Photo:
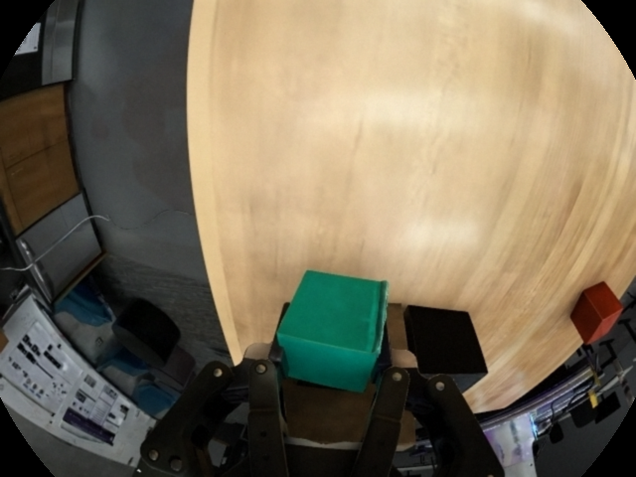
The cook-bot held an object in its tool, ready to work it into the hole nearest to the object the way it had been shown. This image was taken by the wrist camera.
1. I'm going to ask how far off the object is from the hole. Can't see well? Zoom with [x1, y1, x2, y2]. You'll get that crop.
[230, 270, 420, 460]
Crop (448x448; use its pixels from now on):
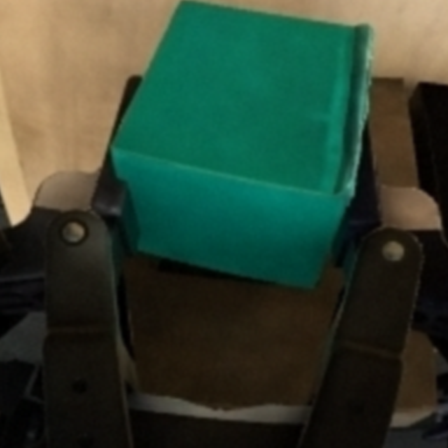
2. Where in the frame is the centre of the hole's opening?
(243, 207)
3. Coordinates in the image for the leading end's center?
(245, 196)
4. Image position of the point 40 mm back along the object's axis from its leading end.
(254, 97)
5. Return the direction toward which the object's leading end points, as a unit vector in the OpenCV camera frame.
[0.00, 0.84, 0.54]
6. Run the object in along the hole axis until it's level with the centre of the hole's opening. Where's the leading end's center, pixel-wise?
(241, 232)
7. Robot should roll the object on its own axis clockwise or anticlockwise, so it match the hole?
anticlockwise
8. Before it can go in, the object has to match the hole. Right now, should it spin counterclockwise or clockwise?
counterclockwise
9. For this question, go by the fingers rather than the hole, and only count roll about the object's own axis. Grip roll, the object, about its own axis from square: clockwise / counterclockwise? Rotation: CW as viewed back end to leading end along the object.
Clockwise
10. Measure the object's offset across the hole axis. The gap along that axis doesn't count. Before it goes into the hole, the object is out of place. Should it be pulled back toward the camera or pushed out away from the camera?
Pushed out
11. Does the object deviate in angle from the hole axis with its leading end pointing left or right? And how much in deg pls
Right, 1 degree
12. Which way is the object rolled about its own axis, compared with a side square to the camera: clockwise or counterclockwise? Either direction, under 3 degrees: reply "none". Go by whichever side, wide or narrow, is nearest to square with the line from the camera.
Clockwise
